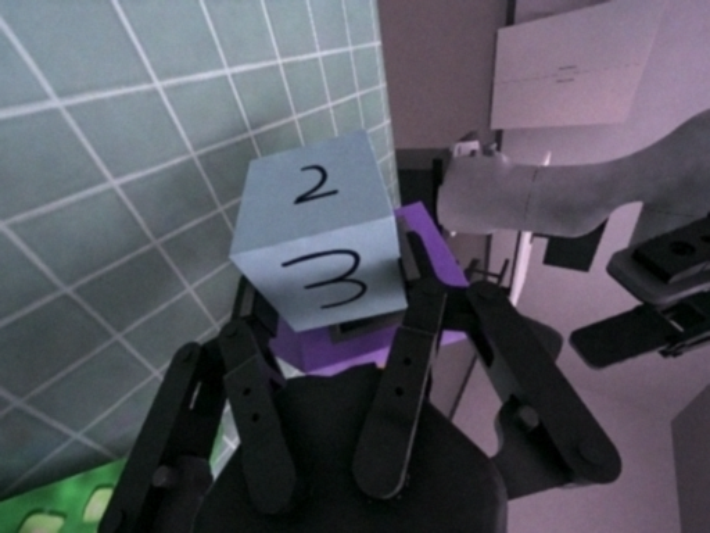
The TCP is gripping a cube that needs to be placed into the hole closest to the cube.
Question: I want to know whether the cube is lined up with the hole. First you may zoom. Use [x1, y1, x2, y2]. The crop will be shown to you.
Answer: [230, 130, 500, 400]
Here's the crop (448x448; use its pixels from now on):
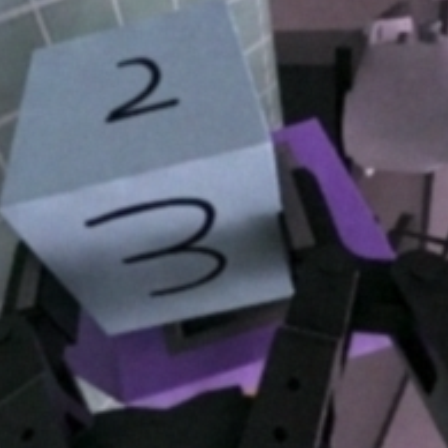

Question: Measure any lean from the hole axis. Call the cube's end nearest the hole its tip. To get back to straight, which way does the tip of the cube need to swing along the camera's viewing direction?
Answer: Away from the camera

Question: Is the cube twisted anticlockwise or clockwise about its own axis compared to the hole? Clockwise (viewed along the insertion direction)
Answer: clockwise

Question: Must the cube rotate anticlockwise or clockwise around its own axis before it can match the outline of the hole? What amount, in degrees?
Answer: anticlockwise, 7 deg

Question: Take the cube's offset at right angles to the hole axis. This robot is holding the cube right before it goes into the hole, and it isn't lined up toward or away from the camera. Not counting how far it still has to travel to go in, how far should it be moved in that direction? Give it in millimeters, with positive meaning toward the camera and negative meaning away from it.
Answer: -6 mm

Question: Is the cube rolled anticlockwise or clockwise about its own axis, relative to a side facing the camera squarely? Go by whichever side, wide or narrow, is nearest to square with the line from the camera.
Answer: clockwise
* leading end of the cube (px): [189, 235]
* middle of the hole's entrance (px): [234, 236]
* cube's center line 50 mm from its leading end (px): [149, 138]
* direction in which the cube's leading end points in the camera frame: [0.21, 0.60, 0.77]
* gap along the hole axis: 22 mm
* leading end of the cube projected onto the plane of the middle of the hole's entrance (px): [200, 261]
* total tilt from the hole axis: 6 deg
